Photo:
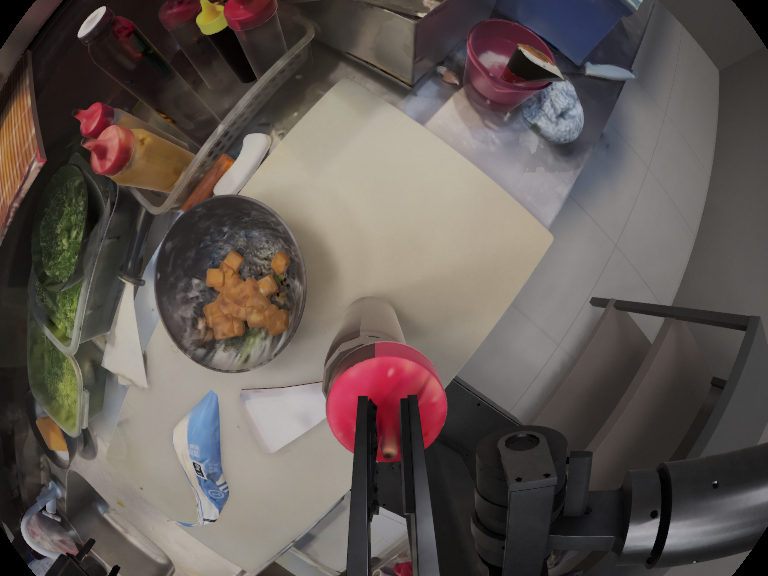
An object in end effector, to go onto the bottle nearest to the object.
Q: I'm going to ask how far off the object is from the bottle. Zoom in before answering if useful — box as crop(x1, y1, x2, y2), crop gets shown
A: crop(270, 240, 510, 480)
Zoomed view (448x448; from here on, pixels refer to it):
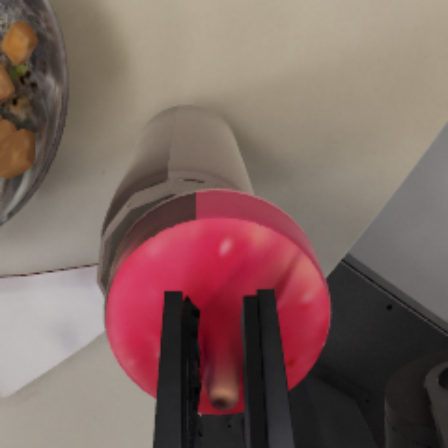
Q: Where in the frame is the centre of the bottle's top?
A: (182, 273)
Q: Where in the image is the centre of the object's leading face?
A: (215, 291)
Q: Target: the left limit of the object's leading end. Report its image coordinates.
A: (109, 289)
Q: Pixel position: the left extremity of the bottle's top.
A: (96, 272)
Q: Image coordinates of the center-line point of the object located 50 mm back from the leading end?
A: (221, 380)
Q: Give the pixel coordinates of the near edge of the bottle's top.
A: (181, 190)
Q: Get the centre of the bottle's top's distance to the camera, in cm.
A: 18.6 cm
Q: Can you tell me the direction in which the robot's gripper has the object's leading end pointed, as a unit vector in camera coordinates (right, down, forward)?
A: [-0.02, -0.05, 1.00]
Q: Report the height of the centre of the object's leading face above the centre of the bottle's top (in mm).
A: 17 mm
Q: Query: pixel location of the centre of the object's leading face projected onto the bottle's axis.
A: (180, 294)
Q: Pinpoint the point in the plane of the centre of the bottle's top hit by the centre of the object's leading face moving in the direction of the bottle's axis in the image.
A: (213, 271)
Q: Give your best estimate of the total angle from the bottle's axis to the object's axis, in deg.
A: 0°
